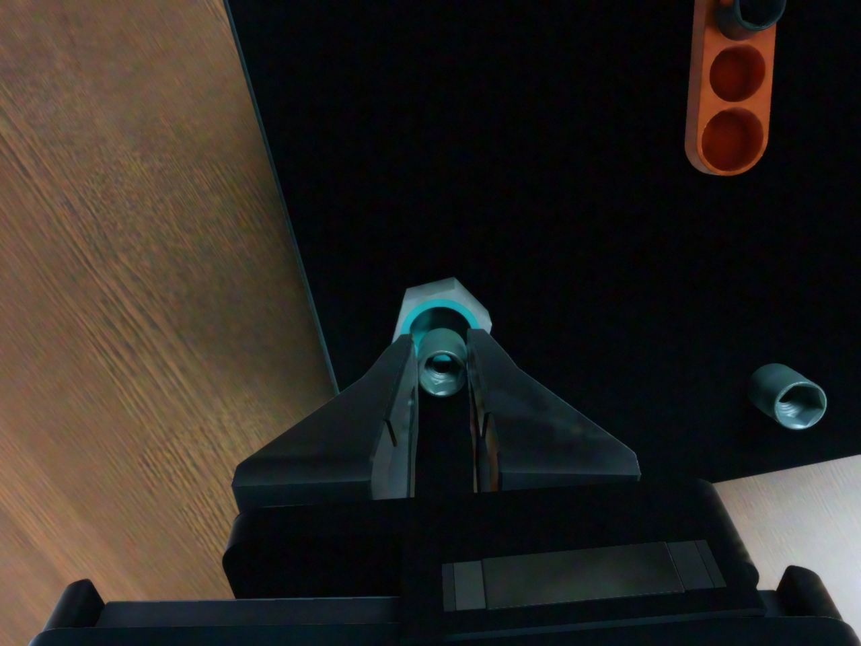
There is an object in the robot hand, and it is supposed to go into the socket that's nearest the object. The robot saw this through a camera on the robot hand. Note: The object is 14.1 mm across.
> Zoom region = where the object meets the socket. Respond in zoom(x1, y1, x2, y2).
zoom(370, 280, 530, 440)
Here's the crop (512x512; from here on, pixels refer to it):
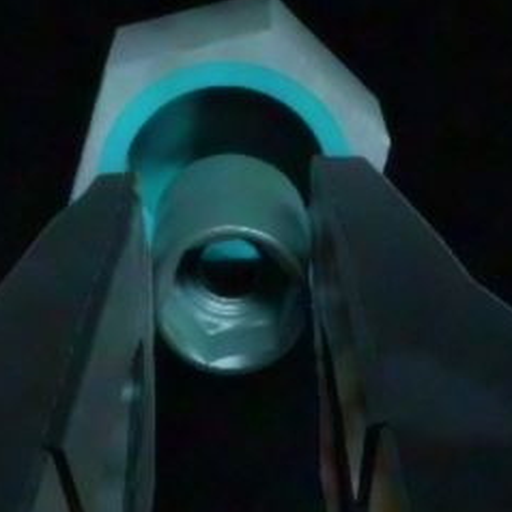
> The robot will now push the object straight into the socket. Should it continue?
Not yet. Swing the object's tail end 2.6° to the near side, pivoting on its leading end. Shift the object 3 mm to the near side. Then slide it straight in.
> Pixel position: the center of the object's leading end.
[229, 225]
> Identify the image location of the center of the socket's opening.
[225, 187]
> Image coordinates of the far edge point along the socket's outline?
[223, 286]
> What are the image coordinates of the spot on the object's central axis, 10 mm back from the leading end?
[230, 264]
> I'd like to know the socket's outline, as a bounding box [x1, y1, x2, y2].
[121, 85, 330, 286]
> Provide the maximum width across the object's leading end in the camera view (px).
154
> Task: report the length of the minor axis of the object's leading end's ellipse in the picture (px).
144
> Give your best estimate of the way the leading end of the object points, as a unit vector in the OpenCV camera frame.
[0.02, -0.29, 0.96]
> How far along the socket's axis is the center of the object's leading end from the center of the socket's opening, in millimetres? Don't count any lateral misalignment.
1 mm
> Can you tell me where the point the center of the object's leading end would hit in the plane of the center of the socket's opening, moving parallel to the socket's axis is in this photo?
[230, 221]
